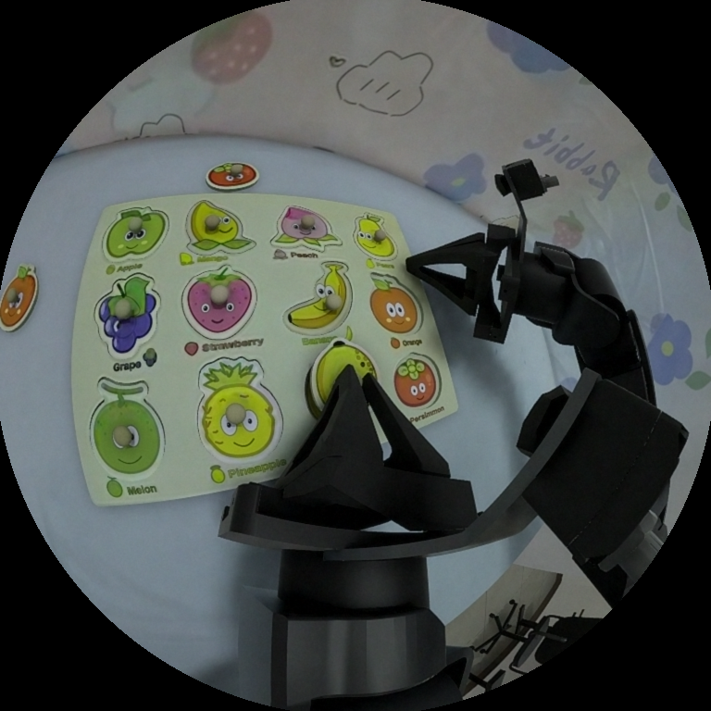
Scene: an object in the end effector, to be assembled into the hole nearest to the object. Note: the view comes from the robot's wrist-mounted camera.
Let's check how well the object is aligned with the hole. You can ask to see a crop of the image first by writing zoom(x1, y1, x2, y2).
zoom(230, 260, 430, 460)
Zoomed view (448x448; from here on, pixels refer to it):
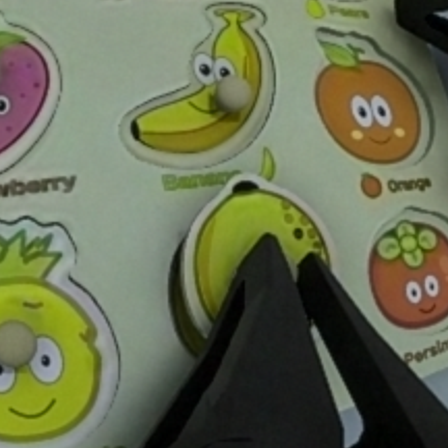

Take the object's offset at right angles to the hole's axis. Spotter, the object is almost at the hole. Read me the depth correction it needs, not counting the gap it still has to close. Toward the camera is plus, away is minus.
+3 mm

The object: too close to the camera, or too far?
Too far

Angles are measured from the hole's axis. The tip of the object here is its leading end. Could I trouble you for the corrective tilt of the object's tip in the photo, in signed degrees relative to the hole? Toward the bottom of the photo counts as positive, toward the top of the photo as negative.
+3°

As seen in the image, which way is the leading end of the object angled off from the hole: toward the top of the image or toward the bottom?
top

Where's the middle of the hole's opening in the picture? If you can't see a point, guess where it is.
(247, 296)

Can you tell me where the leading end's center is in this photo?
(261, 274)

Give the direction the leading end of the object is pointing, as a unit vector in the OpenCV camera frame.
[-0.44, 0.20, 0.88]

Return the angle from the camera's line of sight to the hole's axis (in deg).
25 degrees

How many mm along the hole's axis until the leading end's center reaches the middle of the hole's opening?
9 mm

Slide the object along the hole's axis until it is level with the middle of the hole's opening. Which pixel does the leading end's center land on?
(249, 279)
